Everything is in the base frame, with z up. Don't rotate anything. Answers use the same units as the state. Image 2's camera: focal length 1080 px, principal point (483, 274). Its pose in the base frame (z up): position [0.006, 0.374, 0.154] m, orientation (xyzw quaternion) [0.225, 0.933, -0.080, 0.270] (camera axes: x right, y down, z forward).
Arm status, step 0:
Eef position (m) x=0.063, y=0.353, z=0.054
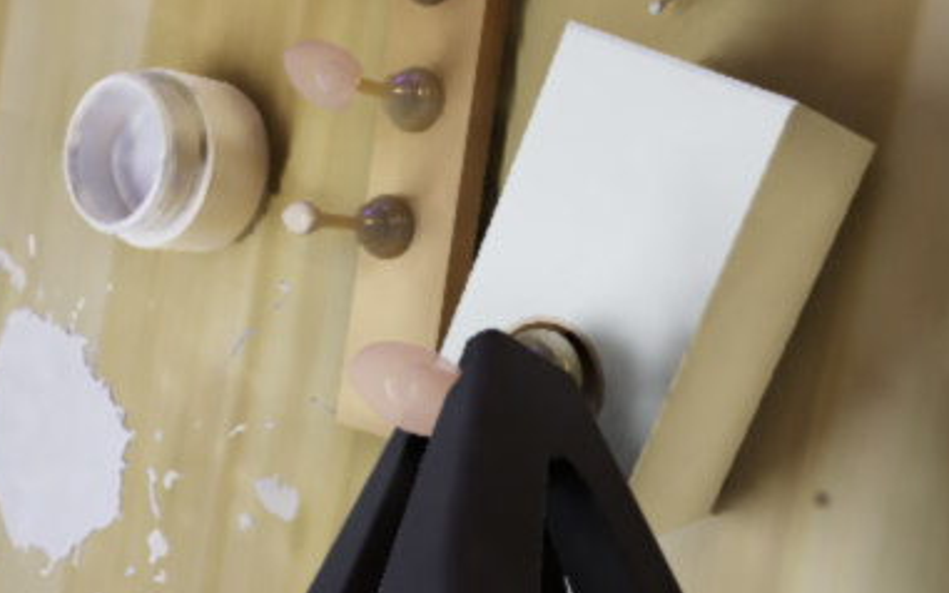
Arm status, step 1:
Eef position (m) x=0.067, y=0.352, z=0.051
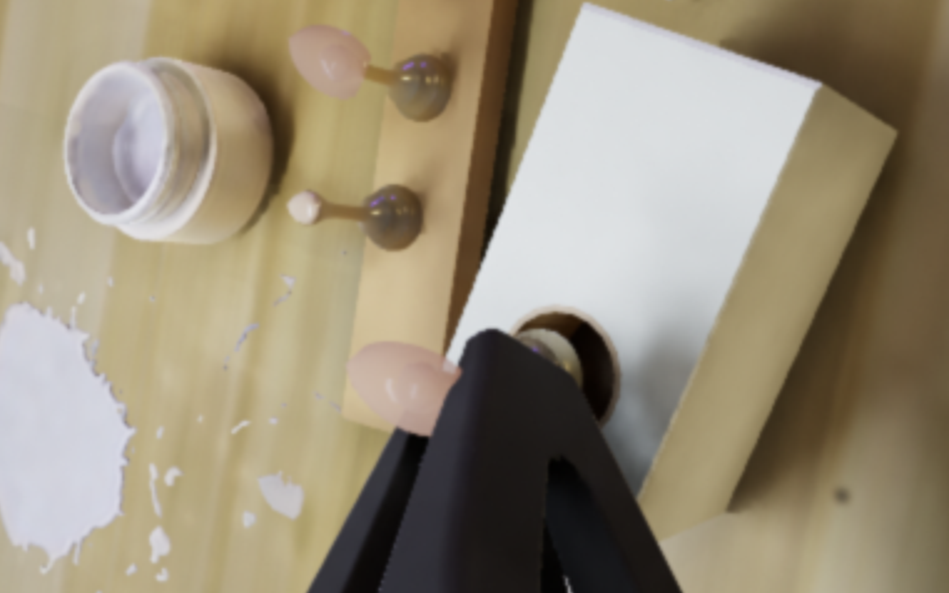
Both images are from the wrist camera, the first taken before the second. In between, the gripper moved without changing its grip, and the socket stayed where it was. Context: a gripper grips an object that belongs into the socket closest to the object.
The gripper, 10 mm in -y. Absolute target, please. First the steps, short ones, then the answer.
Now at x=0.067, y=0.352, z=0.051
Move by x=0.000, y=-0.010, z=0.000
x: 0.067 + 0.000 = 0.067
y: 0.352 - 0.010 = 0.342
z: 0.051 + 0.000 = 0.051
=> x=0.067, y=0.342, z=0.051
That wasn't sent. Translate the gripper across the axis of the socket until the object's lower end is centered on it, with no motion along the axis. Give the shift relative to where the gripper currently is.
x=0.000, y=0.000, z=0.000
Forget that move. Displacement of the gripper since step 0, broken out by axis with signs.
x=0.004, y=-0.001, z=-0.003
